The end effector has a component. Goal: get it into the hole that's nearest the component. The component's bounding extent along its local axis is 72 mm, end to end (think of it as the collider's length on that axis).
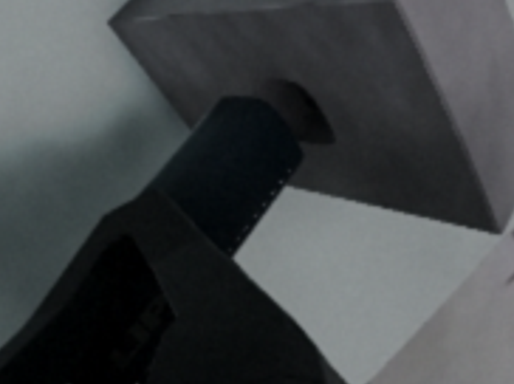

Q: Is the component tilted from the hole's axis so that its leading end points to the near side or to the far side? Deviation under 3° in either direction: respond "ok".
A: Far side
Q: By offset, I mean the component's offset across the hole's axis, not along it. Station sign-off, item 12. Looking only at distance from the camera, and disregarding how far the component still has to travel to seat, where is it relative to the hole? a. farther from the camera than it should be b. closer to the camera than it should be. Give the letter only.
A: b
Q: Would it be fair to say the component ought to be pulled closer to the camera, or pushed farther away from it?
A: pushed
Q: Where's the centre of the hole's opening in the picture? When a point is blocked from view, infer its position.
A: (295, 112)
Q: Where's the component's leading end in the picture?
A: (263, 129)
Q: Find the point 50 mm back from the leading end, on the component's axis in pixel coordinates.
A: (130, 299)
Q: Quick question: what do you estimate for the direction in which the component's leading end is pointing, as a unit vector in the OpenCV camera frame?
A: [0.60, -0.72, 0.35]
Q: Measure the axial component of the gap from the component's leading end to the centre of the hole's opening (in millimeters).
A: 11 mm
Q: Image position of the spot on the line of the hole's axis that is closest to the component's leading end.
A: (269, 144)
